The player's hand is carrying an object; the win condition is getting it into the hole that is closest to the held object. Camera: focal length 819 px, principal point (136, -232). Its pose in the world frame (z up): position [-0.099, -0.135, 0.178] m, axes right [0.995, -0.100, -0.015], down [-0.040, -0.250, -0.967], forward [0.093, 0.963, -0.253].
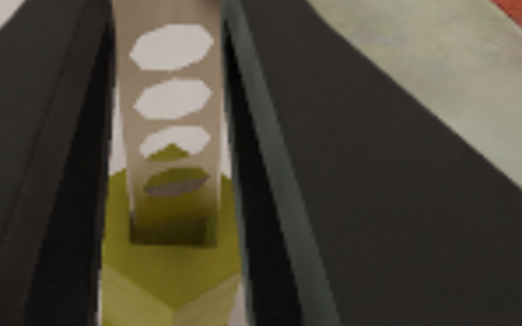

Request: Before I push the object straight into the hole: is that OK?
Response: Not yet. Swing the object's back end 5 deg to the right, pivoting on its leading end. Turn it 11 deg clockwise, as seen from its back end. Shift the object 1.8 mm toward the viewer. Then push it straight in.
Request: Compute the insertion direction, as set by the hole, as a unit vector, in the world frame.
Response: [0.00, 0.43, -0.90]
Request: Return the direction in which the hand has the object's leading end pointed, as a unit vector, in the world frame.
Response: [0.08, 0.40, -0.91]
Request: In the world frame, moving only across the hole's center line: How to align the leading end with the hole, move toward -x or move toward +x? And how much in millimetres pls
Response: -x, 0.1 mm
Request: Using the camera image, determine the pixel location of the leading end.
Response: (173, 203)
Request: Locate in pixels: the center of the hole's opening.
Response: (173, 220)
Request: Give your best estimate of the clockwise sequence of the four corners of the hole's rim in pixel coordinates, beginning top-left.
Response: (129, 193), (216, 197), (218, 248), (127, 244)
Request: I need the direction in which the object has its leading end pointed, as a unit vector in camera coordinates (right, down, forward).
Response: [0.05, 0.78, 0.63]
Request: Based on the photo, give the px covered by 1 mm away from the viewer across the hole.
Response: 5.3
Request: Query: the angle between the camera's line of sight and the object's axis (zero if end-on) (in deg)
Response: 23 deg
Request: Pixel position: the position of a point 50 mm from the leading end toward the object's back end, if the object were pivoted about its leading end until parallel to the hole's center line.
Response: (191, 70)
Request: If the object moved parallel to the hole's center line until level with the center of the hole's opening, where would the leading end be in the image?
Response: (172, 210)
